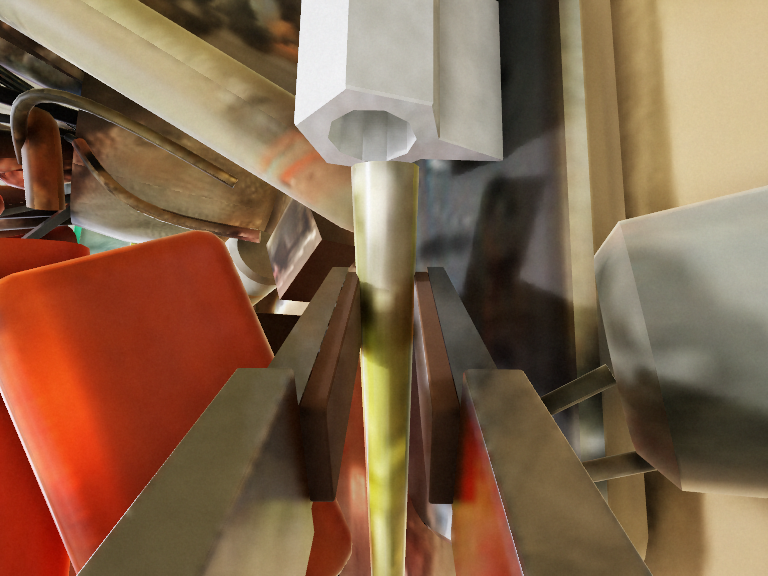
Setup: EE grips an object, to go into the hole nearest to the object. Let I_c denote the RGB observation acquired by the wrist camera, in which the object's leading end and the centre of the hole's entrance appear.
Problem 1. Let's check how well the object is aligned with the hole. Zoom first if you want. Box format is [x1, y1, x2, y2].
[110, 0, 570, 460]
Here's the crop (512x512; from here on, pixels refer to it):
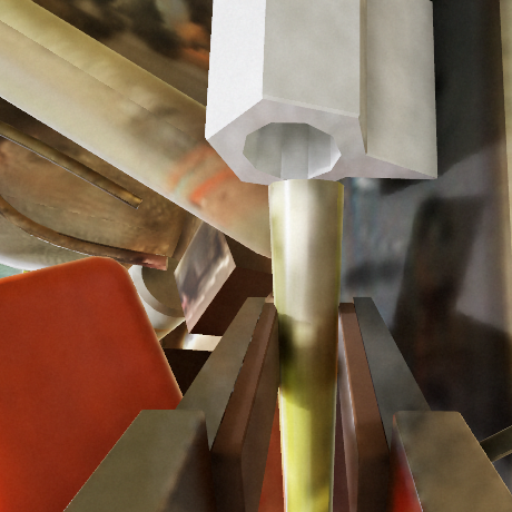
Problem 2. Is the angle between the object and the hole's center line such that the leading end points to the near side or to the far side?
Near side
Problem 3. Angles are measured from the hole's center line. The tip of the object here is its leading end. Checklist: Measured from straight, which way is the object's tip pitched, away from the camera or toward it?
The tip is pitched 18° toward the camera.
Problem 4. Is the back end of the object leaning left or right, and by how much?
Right, 2°
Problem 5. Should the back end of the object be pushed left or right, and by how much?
Left, 2°
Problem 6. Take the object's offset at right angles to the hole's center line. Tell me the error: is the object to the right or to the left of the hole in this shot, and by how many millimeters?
To the right, 2.9 millimeters
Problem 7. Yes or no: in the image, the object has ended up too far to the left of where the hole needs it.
No
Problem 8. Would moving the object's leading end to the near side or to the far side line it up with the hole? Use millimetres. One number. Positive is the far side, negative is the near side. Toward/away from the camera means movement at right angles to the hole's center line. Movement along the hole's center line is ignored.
2.4
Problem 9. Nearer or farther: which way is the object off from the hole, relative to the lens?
Nearer
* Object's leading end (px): (306, 185)
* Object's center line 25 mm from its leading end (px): (306, 315)
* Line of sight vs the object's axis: 82°
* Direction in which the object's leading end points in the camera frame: [-0.01, -0.99, -0.17]
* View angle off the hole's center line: 59°
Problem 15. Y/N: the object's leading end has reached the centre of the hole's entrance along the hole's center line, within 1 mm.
No
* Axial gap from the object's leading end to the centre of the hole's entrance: 7.8 mm
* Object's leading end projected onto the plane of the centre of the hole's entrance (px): (306, 147)
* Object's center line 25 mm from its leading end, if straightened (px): (303, 315)
